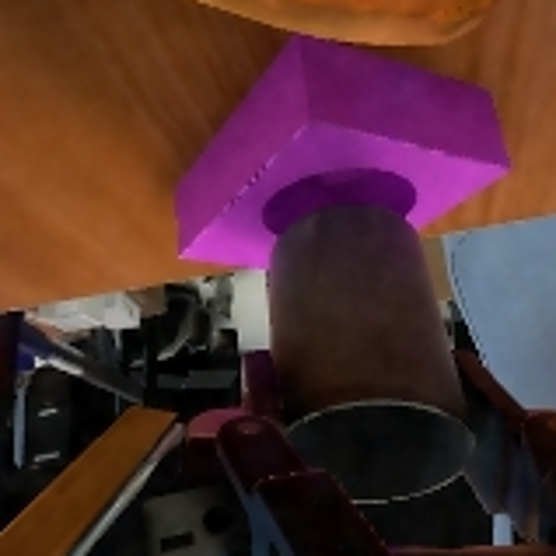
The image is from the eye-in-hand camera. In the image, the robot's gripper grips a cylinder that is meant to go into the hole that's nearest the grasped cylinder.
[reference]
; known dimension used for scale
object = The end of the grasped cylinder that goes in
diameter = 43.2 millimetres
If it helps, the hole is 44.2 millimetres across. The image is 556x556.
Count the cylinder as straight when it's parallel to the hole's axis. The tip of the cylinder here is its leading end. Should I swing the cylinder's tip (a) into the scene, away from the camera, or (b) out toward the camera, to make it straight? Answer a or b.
b
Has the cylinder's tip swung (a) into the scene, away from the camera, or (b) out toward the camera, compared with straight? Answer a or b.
a
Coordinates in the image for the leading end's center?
(345, 260)
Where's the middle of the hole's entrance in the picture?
(338, 209)
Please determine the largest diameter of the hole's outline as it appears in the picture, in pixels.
158 px
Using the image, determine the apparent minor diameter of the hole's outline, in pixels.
71 px
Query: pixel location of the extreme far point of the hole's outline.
(342, 241)
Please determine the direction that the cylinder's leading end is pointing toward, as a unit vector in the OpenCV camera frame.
[0.05, -0.71, 0.70]
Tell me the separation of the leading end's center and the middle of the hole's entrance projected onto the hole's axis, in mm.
14.3 mm
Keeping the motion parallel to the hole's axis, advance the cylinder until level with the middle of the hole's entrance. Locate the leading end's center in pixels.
(338, 216)
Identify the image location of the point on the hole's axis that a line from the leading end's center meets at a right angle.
(344, 254)
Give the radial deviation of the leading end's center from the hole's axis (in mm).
4.1 mm
